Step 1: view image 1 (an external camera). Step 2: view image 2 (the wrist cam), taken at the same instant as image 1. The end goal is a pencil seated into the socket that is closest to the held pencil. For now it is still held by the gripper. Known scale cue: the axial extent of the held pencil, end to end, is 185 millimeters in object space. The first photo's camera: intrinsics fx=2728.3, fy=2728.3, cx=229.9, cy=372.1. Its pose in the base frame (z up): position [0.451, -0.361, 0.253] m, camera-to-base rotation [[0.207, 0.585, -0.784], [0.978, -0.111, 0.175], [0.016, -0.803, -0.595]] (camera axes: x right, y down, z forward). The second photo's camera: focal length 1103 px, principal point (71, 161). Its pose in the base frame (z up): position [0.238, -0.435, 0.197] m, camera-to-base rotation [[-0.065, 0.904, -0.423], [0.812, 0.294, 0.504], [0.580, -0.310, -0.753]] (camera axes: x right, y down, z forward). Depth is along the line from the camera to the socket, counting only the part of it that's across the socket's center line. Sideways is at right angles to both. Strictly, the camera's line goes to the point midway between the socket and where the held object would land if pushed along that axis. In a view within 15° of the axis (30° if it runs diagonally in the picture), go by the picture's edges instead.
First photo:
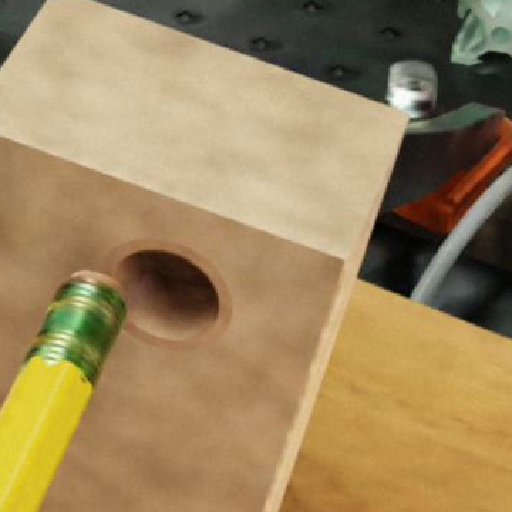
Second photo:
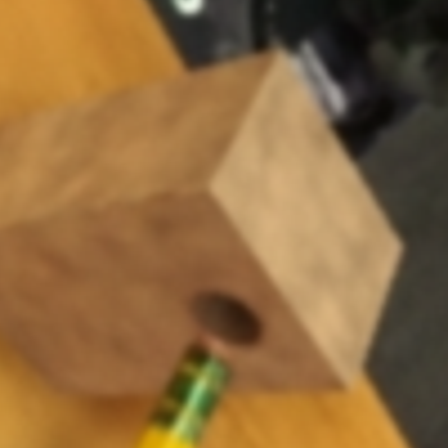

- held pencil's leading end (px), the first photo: (102, 284)
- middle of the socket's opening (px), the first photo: (165, 295)
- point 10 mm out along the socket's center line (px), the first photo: (141, 341)
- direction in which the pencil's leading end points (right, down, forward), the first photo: [0.26, -0.64, 0.73]
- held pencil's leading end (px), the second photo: (217, 342)
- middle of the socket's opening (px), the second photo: (225, 319)
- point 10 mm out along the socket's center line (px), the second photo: (204, 364)
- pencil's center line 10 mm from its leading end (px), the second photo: (191, 393)
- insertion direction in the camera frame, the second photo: [0.43, -0.67, 0.61]
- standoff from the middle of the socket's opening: 10.9 mm
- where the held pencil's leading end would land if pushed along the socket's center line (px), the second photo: (240, 292)
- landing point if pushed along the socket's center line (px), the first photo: (129, 235)
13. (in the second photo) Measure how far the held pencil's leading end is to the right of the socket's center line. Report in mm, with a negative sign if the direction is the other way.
0.4
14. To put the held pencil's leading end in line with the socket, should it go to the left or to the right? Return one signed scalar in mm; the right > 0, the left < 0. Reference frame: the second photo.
-0.4
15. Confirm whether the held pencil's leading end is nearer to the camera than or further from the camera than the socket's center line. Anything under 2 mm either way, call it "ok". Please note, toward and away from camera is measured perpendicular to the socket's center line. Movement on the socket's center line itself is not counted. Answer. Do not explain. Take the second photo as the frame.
nearer
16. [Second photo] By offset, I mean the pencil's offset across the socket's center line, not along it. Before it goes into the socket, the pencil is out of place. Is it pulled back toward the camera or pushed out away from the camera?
Pulled back
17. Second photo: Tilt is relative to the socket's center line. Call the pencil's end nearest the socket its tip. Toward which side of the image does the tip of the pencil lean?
Right
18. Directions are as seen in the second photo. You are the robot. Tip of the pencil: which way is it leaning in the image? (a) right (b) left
a
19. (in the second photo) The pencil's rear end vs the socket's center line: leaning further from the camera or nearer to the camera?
further
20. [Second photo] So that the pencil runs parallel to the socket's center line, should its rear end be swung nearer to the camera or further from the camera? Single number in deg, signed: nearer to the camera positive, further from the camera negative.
4
